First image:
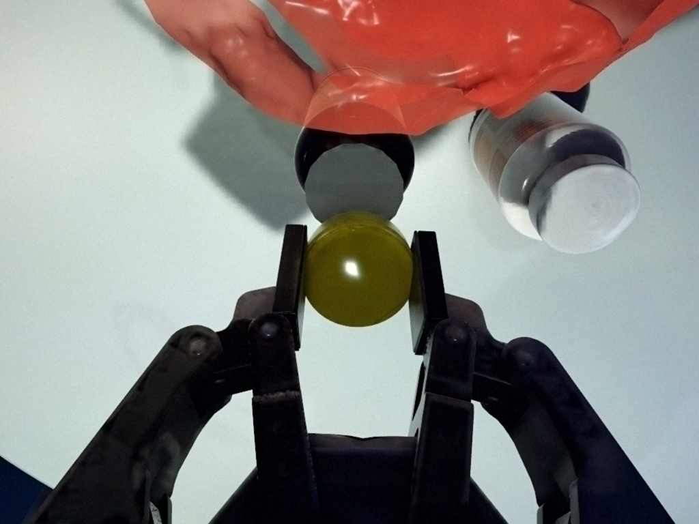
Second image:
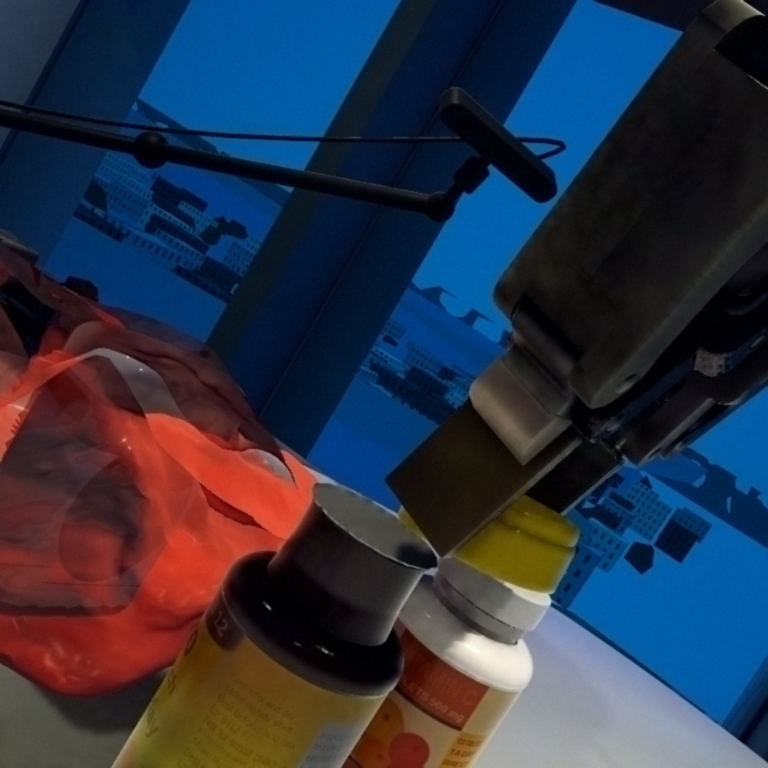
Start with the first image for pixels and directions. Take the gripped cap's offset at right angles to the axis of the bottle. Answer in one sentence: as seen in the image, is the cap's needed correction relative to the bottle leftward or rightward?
Its needed correction is leftward.

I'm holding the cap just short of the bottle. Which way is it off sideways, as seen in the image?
Right.

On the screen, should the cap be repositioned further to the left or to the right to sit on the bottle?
It should be repositioned further to the left.

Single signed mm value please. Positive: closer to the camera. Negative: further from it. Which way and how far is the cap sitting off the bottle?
-24.0

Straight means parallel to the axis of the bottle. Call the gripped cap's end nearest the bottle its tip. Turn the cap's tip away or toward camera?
toward
